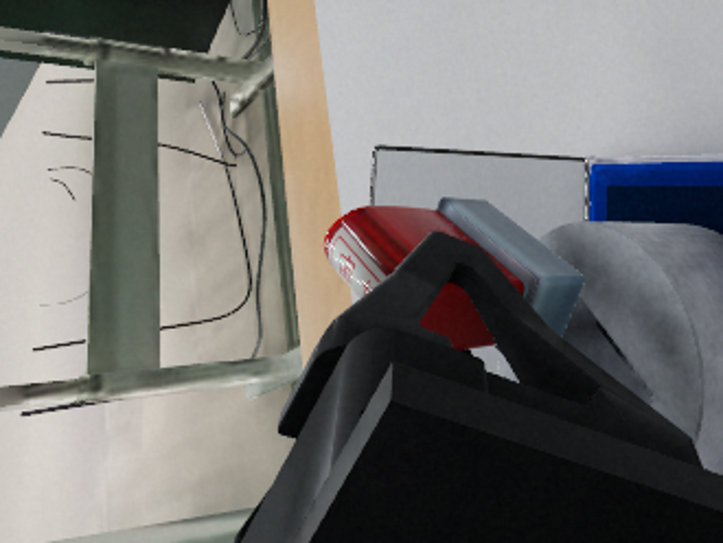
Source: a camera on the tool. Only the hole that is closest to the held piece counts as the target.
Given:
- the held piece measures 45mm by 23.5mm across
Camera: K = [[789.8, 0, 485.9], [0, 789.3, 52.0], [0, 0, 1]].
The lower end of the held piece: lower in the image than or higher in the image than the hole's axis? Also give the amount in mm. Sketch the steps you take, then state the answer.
Leading end at (517, 272), hole at (585, 361)
Gap along the axis ≈ 24.8 mm
Pushed straight in, it lands at (577, 270)
Its miss has a component of 91.2 px toward the top of the picture
Scale that way ≈ 3.53 px/mm
Offset = 91.2 / 3.53 = 25.8 mm
=> 25.8 mm higher
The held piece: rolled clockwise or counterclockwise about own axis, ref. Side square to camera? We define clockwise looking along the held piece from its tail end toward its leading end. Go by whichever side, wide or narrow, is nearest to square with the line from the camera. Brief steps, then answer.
Across its leading end, its midline runs from (503, 308) to (532, 234)
Square to the camera, that would run from (518, 315) to (516, 229)
So it's rolled about 31° clockwise
=> clockwise
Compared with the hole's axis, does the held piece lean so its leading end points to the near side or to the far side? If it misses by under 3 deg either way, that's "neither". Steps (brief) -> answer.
If it were straight, the held piece would be seen about 47° from end-on
It's seen about 45° from end-on
Its tail end leans 47 - 45 = 2° to the near side, so its leading end points to the far side
=> neither
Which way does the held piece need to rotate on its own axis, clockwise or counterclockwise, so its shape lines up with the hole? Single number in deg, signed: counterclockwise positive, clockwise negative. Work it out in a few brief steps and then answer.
Across its leading end, its midline runs from (503, 308) to (532, 234)
Matched to the hole, that would run from (497, 302) to (538, 240)
So it's rolled about 14° counterclockwise
=> -14
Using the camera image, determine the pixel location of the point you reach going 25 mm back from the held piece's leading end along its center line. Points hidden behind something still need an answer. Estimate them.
(451, 273)
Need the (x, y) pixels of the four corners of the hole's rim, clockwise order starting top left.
(562, 273), (656, 397), (611, 457), (526, 330)
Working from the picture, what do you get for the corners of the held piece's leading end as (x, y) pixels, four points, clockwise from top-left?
(484, 198), (587, 277), (555, 356), (458, 267)
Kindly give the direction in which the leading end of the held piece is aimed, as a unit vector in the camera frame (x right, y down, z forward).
[0.73, 0.17, 0.66]
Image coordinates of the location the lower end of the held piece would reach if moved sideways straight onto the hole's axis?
(524, 369)
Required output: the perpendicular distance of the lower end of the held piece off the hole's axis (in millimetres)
25.8
